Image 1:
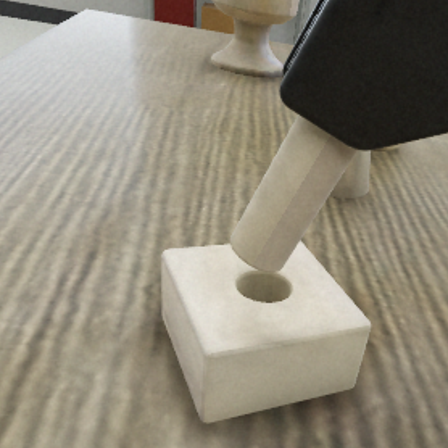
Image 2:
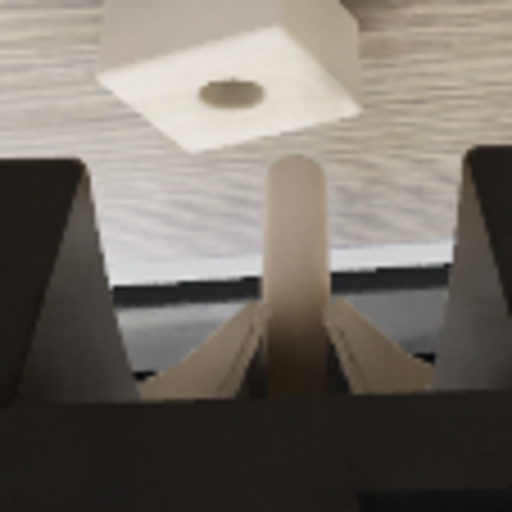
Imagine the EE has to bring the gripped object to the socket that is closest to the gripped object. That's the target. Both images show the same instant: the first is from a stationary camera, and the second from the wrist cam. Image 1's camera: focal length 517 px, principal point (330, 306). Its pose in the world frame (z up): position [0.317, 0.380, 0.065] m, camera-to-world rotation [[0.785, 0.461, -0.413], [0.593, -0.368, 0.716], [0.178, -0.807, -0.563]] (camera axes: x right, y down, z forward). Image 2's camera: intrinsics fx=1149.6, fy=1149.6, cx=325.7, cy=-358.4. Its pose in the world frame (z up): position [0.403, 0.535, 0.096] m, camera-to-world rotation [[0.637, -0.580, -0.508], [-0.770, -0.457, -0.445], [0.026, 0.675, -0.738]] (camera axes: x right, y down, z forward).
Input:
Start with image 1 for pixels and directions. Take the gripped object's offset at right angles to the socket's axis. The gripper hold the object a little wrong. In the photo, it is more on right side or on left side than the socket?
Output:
Left side
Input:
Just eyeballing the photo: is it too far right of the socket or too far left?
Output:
It's too far left.
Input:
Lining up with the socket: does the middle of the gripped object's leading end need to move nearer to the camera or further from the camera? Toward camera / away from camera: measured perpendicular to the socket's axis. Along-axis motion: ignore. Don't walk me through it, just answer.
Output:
Further
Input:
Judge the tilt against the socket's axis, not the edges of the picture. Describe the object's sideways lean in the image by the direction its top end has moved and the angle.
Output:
Right, 22°
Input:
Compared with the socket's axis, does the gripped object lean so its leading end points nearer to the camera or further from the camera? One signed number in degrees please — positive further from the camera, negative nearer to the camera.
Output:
0
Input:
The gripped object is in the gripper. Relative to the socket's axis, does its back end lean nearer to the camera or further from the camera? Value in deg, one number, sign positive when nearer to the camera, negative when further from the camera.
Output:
0
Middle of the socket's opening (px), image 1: (264, 284)
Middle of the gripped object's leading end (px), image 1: (255, 254)
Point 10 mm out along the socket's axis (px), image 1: (270, 233)
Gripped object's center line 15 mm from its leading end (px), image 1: (306, 170)
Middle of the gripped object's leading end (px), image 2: (295, 177)
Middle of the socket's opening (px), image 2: (232, 96)
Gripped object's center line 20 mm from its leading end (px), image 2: (294, 303)
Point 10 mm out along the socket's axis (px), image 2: (229, 165)
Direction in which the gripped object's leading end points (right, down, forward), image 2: [-0.02, -0.36, 0.93]
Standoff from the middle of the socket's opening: 11 mm
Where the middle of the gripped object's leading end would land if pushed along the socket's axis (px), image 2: (294, 101)
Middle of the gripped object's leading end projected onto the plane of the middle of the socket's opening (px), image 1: (249, 314)
